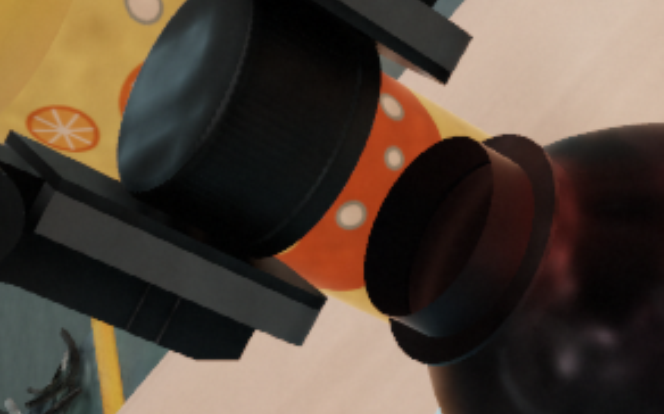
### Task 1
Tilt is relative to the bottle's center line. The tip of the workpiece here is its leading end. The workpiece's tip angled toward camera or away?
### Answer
toward
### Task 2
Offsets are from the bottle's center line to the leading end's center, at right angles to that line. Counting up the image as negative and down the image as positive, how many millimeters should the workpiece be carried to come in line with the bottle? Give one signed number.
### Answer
+2 mm
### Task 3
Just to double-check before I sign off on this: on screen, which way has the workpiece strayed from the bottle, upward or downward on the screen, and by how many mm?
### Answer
Upward, 2 mm
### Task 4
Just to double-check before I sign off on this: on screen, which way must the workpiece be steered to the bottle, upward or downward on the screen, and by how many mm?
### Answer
Downward, 2 mm
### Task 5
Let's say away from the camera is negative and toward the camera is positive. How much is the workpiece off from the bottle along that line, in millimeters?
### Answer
-6 mm
